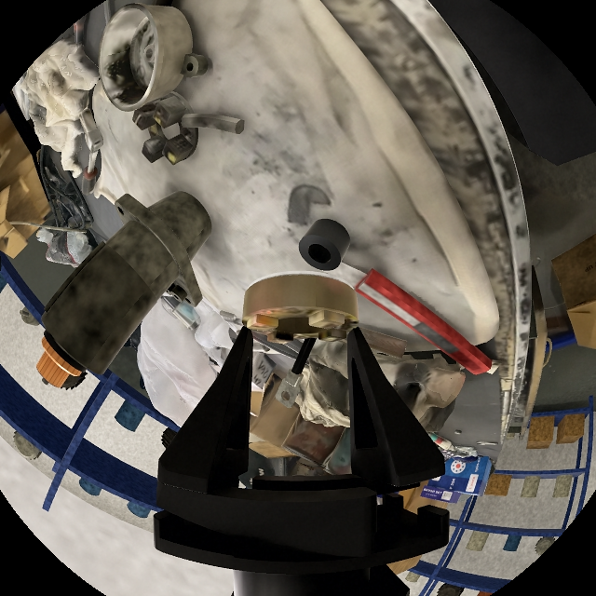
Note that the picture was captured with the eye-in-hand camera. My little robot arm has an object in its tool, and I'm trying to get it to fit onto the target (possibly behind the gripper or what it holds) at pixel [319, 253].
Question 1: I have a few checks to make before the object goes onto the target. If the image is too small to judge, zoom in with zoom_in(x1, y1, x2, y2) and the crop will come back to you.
zoom_in(100, 190, 360, 450)
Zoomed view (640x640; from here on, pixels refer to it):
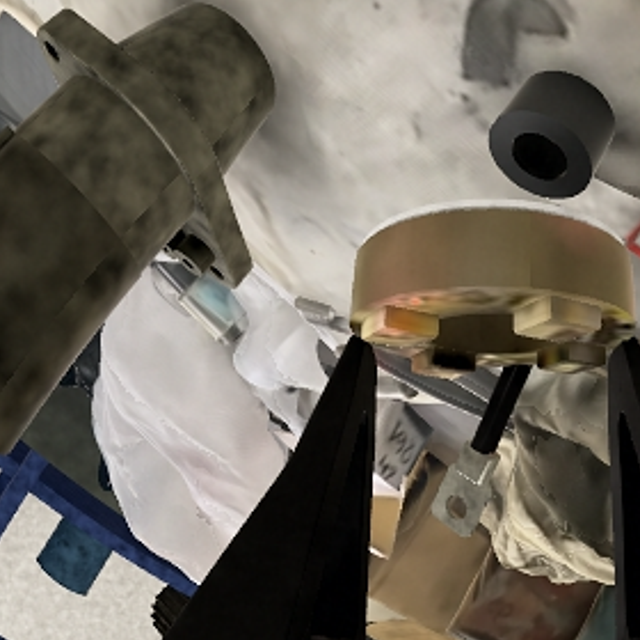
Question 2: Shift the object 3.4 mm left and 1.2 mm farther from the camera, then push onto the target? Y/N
No. Swing the object's back end 28° left and 5° closer to the camera, pivoting on its leading end. Then make that move, and guide it straight on.
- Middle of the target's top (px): (538, 157)
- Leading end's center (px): (493, 262)
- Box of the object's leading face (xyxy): [361, 198, 625, 304]
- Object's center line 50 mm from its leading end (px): (490, 524)
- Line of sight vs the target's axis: 48°
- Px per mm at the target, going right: 4.4
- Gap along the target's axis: 31.0 mm
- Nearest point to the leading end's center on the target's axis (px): (477, 255)
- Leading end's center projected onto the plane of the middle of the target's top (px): (553, 162)
